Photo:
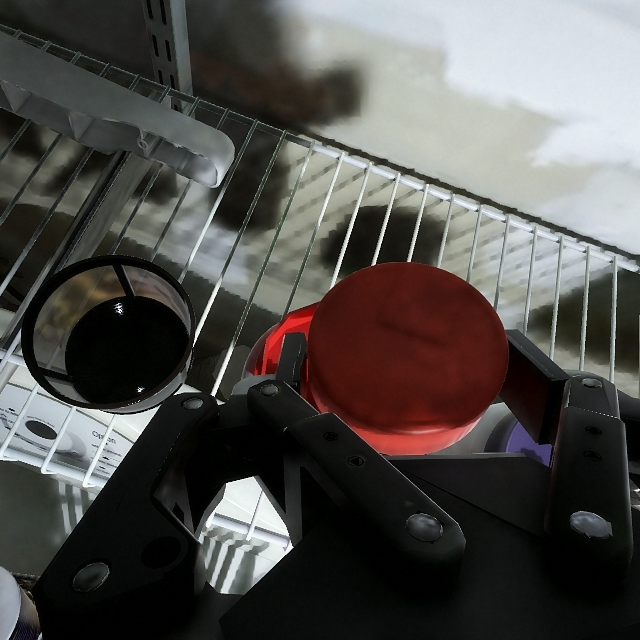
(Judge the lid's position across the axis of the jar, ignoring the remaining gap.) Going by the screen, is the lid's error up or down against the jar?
The error is down on the screen.
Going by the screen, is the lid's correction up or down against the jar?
The correction is up on the screen.
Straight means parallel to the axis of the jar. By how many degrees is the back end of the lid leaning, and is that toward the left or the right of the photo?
12°, toward the left.
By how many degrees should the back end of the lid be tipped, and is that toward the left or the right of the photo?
12°, toward the right.
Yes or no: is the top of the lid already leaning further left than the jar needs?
yes
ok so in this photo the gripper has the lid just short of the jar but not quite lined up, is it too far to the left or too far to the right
too far to the right
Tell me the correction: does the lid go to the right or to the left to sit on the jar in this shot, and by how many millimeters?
To the left, 17.9 millimeters
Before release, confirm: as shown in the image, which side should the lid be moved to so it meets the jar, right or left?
Left
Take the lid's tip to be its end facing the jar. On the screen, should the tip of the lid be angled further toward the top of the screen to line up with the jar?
Yes
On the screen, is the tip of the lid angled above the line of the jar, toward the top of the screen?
No
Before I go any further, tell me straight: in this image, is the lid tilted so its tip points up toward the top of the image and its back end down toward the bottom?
No
